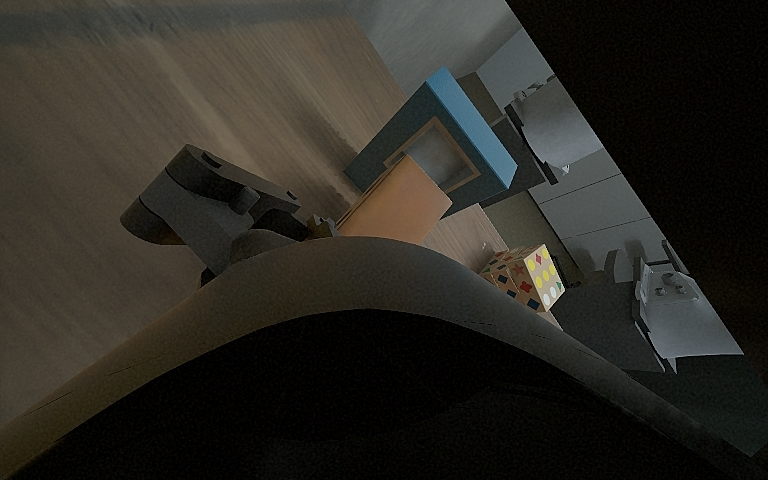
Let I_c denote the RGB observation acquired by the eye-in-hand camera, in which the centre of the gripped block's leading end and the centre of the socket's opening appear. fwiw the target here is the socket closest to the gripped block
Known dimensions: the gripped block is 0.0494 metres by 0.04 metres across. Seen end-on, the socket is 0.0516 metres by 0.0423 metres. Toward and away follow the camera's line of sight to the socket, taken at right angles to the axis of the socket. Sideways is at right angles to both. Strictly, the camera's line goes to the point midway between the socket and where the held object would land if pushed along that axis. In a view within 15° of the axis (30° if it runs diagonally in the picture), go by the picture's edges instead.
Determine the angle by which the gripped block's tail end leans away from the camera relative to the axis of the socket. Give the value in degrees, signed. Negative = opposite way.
+24
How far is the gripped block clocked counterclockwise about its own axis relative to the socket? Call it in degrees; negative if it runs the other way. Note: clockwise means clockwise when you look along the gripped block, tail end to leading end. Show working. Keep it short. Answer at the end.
Across its leading end, its midline runs from (393, 164) to (434, 207)
Matched to the socket, that would run from (393, 163) to (433, 207)
So it's rolled about 2° counterclockwise
Answer: +2
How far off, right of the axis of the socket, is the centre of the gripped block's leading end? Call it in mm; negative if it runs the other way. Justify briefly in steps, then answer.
Leading end at (414, 186), socket at (427, 168)
Gap along the axis ≈ 24.1 mm
Pushed straight in, it lands at (428, 167)
Its miss has a component of 0.4 px right
Scale that way ≈ 1.39 px/mm
Offset = 0.4 / 1.39 = 0.3 mm
Answer: +0.3
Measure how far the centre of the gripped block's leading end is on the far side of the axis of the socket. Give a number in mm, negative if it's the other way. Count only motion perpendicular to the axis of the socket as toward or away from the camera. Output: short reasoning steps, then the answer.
Leading end at (414, 186), socket at (427, 168)
Gap along the axis ≈ 24.1 mm
Pushed straight in, it lands at (428, 167)
Its miss has a component of 0.7 px towards the camera
Scale that way ≈ 1.15 px/mm
Offset = 0.7 / 1.15 = 0.6 mm
Answer: -0.6
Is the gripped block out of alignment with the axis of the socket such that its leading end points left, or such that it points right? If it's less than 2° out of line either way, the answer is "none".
Right
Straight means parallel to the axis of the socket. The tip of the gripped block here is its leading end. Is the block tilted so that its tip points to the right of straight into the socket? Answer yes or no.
yes
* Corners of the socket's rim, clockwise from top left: (387, 163), (434, 122), (474, 173), (422, 203)
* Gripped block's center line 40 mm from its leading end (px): (375, 230)
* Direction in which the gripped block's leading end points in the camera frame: [0.64, -0.74, 0.20]
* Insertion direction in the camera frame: [0.49, -0.66, 0.57]
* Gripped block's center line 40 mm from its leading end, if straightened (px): (385, 223)
